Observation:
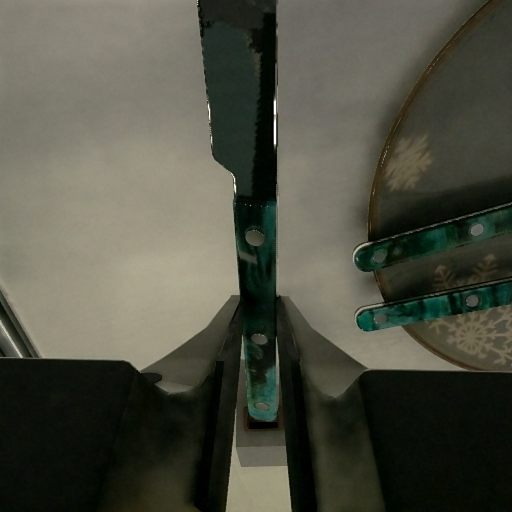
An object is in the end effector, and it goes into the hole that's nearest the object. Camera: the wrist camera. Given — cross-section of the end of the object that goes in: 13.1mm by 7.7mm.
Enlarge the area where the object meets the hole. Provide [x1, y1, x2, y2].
[200, 350, 320, 470]
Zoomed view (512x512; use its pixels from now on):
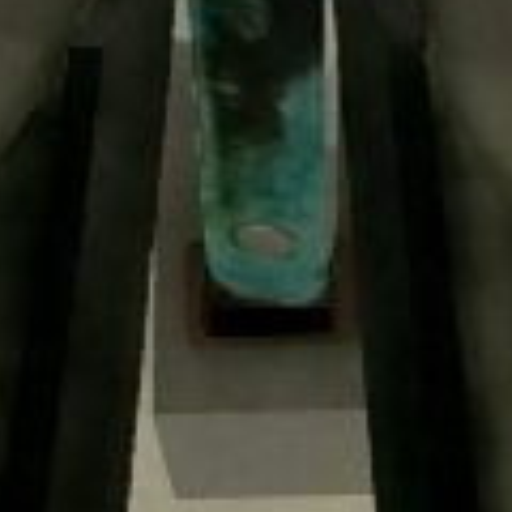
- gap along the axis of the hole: 0.9 mm
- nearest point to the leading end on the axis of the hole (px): (268, 288)
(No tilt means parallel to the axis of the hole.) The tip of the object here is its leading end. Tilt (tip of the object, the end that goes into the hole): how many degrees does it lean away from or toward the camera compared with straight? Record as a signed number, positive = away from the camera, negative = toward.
-13°
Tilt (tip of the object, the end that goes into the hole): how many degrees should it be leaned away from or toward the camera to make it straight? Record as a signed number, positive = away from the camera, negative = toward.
13°
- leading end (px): (272, 272)
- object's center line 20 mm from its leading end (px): (269, 169)
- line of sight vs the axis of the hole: 16 deg
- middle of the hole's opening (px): (268, 291)
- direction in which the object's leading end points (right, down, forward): [0.03, 0.77, 0.64]
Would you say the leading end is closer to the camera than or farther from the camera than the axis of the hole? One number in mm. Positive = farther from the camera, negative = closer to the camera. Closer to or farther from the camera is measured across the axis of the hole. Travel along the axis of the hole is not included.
+1.8
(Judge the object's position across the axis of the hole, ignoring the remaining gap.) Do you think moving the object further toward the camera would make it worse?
No
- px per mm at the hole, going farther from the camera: 9.5
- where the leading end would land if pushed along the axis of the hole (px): (272, 274)
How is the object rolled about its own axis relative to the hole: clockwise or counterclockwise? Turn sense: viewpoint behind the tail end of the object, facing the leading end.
clockwise
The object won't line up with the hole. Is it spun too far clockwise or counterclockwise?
It's spun 13° too far clockwise.
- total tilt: 13 deg
